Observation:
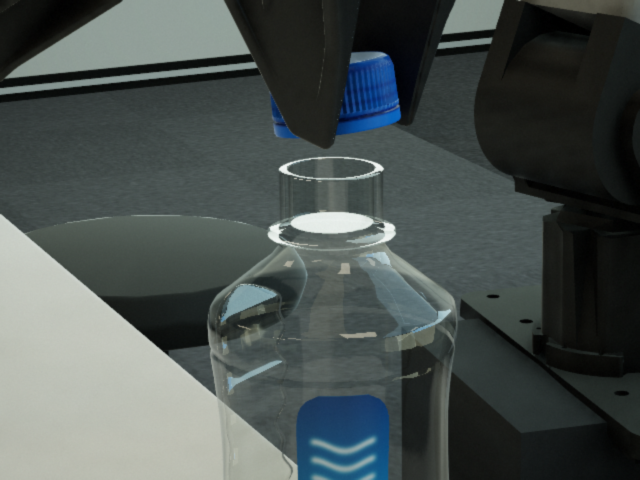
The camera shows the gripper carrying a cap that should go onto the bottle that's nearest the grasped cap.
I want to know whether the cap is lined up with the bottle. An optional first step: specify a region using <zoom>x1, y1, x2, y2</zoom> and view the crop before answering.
<zoom>240, 20, 480, 260</zoom>
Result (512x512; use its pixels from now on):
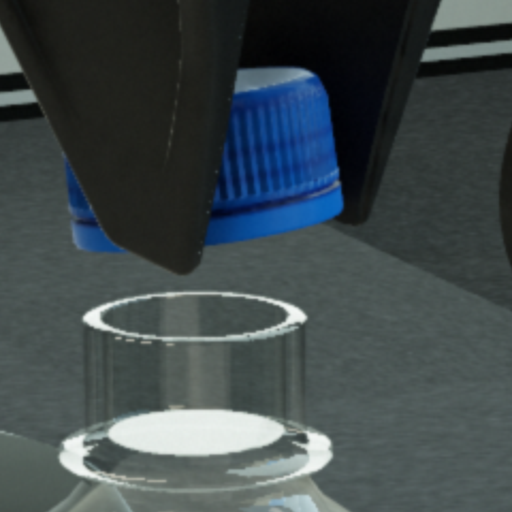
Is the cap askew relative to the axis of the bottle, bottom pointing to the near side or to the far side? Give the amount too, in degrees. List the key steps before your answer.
If it were straight, the cap would be seen about 78° from end-on
It's seen about 82° from end-on
Its top leans 82 - 78 = 4° to the far side, so its bottom points to the near side
Answer: 4° to the near side
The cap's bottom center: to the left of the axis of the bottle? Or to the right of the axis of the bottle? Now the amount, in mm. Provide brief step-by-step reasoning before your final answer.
Bottom at (208, 226), bottle at (194, 315)
Gap along the axis ≈ 11.1 mm
Pushed straight on, it lands at (209, 317)
Its miss has a component of 15.6 px right
Scale that way ≈ 8.43 px/mm
Offset = 15.6 / 8.43 = 1.9 mm
Answer: 1.9 mm right
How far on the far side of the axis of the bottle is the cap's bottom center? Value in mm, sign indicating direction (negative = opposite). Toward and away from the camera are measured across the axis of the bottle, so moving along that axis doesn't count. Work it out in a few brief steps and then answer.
Bottom at (208, 226), bottle at (194, 315)
Gap along the axis ≈ 11.1 mm
Pushed straight on, it lands at (209, 317)
Its miss has a component of 2.4 px to the near side
Scale that way ≈ 1.97 px/mm
Offset = 2.4 / 1.97 = 1.2 mm
Answer: -1.2
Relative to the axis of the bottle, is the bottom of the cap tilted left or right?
right
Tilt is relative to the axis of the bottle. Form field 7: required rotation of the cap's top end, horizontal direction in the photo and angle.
Right, 7°
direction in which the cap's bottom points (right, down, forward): [0.13, 0.97, 0.19]
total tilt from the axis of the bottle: 8°
